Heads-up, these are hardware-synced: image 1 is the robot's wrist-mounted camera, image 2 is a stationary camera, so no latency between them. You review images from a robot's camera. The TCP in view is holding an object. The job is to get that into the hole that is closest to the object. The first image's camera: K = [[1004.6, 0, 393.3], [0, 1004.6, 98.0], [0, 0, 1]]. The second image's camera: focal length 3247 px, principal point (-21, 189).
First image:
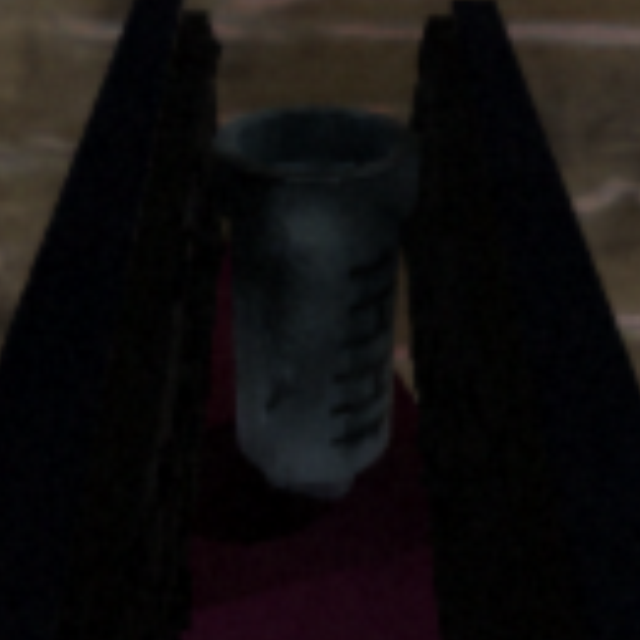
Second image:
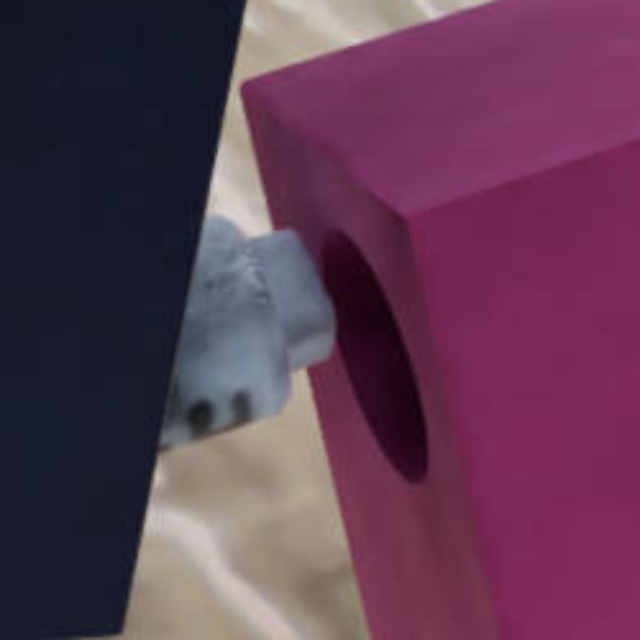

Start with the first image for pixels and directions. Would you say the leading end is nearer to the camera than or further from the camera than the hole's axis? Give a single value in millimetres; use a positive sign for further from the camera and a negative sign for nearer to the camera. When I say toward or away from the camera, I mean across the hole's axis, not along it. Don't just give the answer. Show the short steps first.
The first image: leading end at (313, 474), hole at (253, 474)
The second image: leading end at (315, 290), hole at (373, 355)
Let g be the gap along the axis, d the offset away from the first image's camera, and s the offset to the right in the first image
s ≈ 5.6 mm
In the first image it looks -0.4 mm out along the axis: 0.77 g + 0.64 d - 0.02 s = -0.4
In the second image it looks -5.2 mm across the axis (down is positive): 0.79 d - 0.62 s = -5.2
Solving: g = 1.4 mm, d = -2.2 mm
Answer: -2.2

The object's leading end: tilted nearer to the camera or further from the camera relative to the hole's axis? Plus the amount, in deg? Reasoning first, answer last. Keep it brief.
If it were straight, the object would be seen about 50° from end-on
It's seen about 50° from end-on
Its rear end leans 50 - 50 = 0°
Answer: 0 deg

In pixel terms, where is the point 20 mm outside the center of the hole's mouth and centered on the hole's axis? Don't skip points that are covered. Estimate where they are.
(247, 288)

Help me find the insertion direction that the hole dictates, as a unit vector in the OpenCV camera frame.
[-0.02, 0.94, 0.33]

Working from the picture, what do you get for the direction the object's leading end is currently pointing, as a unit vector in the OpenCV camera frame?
[-0.03, 0.94, 0.33]

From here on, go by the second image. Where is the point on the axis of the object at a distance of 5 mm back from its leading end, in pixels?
(244, 314)

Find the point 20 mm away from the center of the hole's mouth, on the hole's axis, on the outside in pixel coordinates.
(82, 453)

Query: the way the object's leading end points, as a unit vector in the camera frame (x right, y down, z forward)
[0.95, -0.30, 0.13]

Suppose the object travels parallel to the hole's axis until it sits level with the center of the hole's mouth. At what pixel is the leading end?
(337, 283)

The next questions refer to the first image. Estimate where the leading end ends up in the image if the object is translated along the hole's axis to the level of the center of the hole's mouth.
(314, 487)
